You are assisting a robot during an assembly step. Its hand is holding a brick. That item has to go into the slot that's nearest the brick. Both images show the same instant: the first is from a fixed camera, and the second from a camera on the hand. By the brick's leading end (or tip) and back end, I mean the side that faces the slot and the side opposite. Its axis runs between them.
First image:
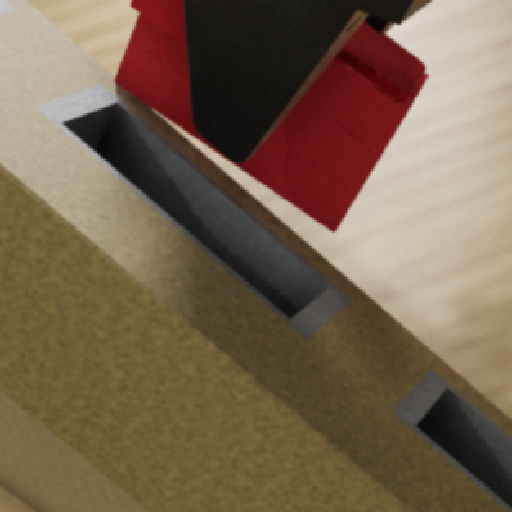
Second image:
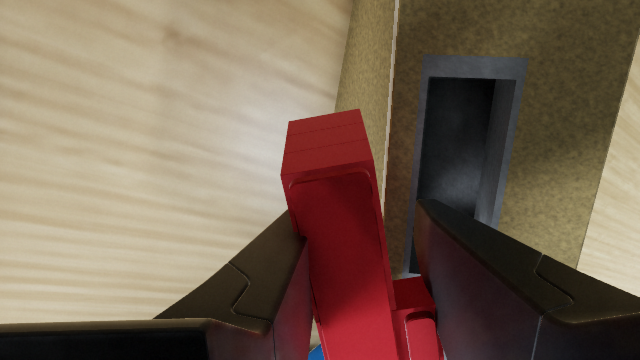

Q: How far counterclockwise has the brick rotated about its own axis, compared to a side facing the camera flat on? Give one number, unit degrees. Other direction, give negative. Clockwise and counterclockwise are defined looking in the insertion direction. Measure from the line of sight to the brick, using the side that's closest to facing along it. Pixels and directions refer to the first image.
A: -6
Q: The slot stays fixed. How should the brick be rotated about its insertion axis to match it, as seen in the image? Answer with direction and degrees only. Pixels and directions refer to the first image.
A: clockwise 11 degrees
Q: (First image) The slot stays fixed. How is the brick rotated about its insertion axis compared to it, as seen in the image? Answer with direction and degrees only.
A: counterclockwise 11 degrees
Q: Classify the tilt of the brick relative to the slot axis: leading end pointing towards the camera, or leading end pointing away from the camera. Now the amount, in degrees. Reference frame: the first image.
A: 7° away
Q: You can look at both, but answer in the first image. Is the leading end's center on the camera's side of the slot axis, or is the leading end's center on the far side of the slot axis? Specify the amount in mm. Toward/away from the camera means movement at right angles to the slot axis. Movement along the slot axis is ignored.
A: 27.2 mm to the far side
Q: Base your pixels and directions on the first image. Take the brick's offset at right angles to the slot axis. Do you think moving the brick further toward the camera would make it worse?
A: No
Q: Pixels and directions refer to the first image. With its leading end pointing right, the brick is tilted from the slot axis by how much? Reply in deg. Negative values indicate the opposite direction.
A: 2
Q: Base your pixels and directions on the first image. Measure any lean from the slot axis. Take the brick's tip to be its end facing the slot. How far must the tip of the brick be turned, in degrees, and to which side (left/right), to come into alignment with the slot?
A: 2 degrees, left
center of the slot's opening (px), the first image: [201, 208]
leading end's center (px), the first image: [240, 141]
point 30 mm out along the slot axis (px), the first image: [283, 61]
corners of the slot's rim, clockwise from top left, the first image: [61, 122], [116, 102], [330, 286], [290, 318]
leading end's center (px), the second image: [342, 209]
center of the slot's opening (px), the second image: [457, 185]
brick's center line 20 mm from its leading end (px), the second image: [346, 256]
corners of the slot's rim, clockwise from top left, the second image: [428, 76], [516, 79], [481, 278], [408, 273]
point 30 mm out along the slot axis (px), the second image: [479, 258]
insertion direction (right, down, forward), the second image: [0.12, -0.41, 0.90]
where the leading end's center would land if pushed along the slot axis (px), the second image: [342, 206]
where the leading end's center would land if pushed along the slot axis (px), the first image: [236, 148]
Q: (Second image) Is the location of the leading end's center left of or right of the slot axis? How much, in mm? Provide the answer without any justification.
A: 26.9 mm left
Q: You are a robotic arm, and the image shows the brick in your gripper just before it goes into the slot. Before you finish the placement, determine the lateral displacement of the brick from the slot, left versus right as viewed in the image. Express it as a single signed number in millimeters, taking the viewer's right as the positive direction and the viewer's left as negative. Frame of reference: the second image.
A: -26.9 mm
